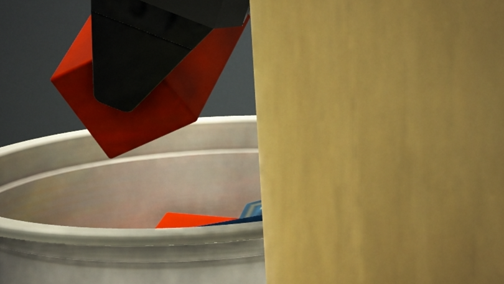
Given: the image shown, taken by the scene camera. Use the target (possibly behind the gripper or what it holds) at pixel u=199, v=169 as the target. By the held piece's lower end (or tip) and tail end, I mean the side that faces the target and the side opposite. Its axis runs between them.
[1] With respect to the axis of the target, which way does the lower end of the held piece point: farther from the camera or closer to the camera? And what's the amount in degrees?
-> Farther, 10 degrees

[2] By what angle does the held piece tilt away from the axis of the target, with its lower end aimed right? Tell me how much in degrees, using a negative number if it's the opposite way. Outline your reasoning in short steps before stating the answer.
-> Lower end at [182, 87]
10 mm back along its center line: [163, 58]
If it were straight, that would be at [180, 51]
The difference has a component of 17.3 px left
At about 3.58 px/mm, that's 17.3 / 3.58 = 4.8 mm
Its tail end leans asin(4.8 / 10) = 29° that way, so its lower end points right
=> 29

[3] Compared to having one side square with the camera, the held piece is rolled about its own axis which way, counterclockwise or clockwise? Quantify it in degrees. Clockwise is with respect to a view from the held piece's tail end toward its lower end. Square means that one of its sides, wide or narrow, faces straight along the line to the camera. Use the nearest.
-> Clockwise, 30 degrees

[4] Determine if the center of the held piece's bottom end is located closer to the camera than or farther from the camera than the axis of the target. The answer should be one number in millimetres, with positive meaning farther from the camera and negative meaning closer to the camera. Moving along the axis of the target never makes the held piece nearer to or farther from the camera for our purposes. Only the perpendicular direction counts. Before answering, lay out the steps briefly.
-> Lower end at [182, 87], target at [199, 169]
Gap along the axis ≈ 23.9 mm
Pushed straight in, it lands at [187, 170]
Its miss has a component of 0.2 px farther from the camera
Scale that way ≈ 0.72 px/mm
Offset = 0.2 / 0.72 = 0.3 mm
=> 0.3
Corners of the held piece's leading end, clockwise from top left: [168, 55], [252, 16], [197, 121], [109, 161]
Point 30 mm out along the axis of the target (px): [193, 65]
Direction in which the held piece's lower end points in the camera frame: [0.52, 0.78, 0.36]
